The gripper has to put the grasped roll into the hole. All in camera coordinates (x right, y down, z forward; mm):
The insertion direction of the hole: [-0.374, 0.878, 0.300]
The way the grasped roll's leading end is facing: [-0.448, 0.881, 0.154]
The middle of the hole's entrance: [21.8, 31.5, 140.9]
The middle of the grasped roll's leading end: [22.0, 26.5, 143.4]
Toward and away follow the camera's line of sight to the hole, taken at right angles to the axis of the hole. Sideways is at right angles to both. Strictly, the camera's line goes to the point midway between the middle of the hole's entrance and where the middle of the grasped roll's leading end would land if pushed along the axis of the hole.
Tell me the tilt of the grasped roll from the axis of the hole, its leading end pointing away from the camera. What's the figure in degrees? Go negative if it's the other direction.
-9
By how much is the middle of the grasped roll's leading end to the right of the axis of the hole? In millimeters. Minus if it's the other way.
-2.6
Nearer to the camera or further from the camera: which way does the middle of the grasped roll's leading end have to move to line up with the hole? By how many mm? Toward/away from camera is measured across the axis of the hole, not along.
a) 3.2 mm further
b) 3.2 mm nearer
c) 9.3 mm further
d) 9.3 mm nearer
b
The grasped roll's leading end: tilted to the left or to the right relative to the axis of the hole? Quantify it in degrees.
left, 2 deg
